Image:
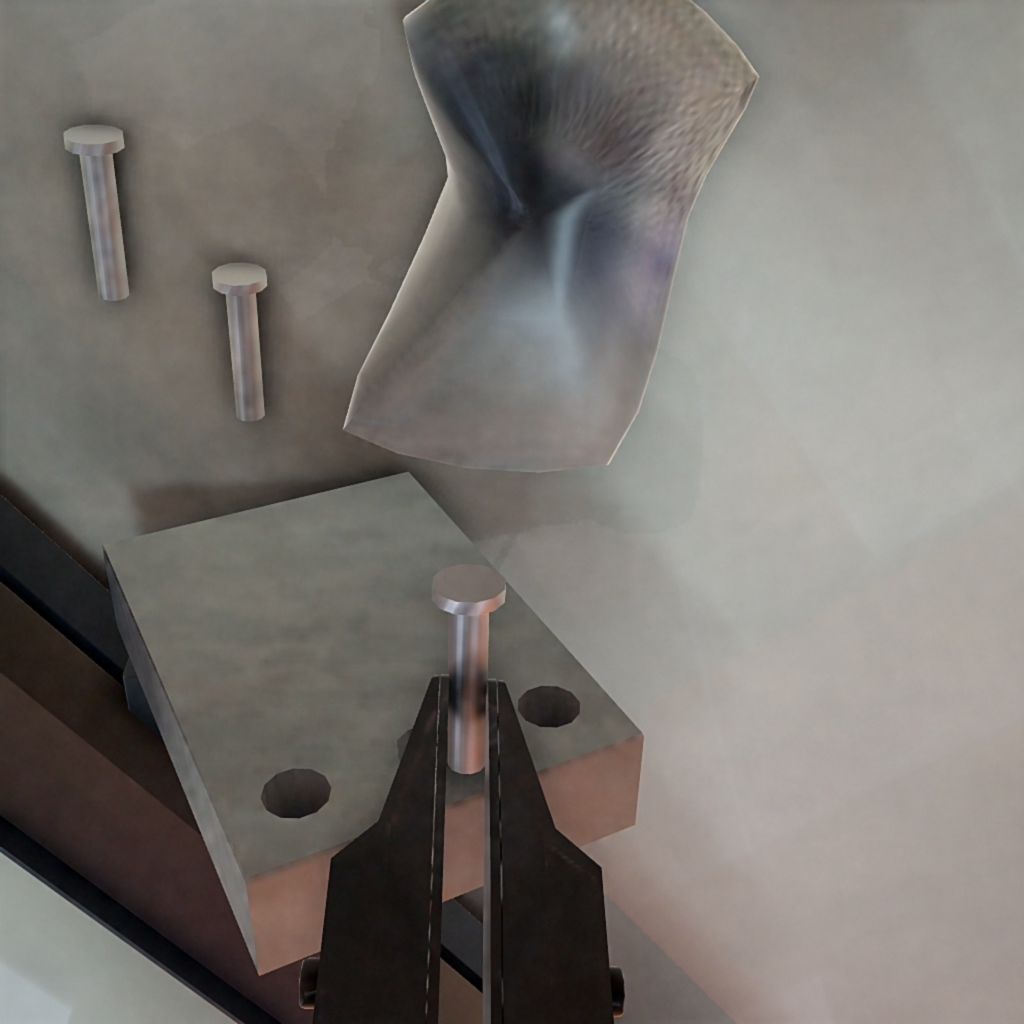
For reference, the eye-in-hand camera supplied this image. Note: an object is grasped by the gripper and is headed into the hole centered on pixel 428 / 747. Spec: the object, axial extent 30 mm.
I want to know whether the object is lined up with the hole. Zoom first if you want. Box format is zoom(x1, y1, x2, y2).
zoom(300, 540, 610, 850)
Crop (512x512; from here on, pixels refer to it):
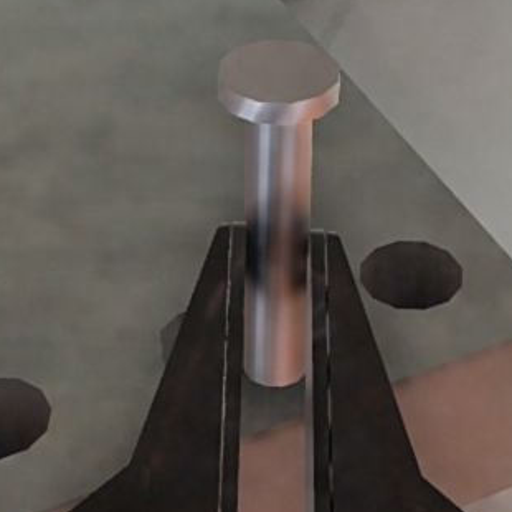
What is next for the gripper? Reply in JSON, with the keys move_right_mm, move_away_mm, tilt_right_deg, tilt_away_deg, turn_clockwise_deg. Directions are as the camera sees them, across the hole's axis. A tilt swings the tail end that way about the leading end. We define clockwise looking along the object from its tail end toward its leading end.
{"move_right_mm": -5.6, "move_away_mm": 5.7, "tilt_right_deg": -1, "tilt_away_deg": -4, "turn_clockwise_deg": 0}
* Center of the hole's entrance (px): (212, 342)
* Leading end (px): (275, 365)
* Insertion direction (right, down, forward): [-0.02, 0.85, 0.53]
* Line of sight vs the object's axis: 50 degrees
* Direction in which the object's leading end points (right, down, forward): [-0.03, 0.88, 0.47]
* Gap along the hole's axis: 2 mm
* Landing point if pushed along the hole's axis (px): (275, 386)
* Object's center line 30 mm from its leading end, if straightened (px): (274, 85)
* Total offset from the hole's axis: 8 mm
